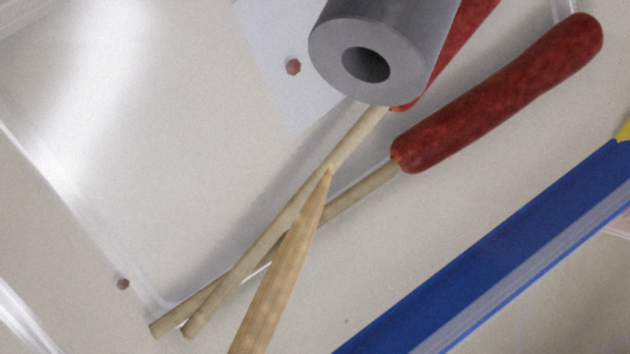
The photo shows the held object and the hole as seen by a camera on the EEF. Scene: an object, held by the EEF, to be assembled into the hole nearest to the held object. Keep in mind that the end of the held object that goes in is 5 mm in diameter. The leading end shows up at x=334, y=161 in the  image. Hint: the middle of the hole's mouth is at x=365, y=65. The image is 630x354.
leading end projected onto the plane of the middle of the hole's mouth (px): x=382, y=56
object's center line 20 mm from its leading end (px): x=287, y=262
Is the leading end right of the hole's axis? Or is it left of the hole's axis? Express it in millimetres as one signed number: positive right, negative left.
2.2
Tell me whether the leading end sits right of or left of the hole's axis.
right
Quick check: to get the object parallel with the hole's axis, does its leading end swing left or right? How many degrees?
0°
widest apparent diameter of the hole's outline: 52 px
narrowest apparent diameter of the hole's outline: 32 px
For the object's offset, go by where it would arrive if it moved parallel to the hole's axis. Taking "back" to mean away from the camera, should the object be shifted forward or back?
back
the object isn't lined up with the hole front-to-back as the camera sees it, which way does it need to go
back, away from the camera
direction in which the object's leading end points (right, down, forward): [0.38, -0.80, 0.46]
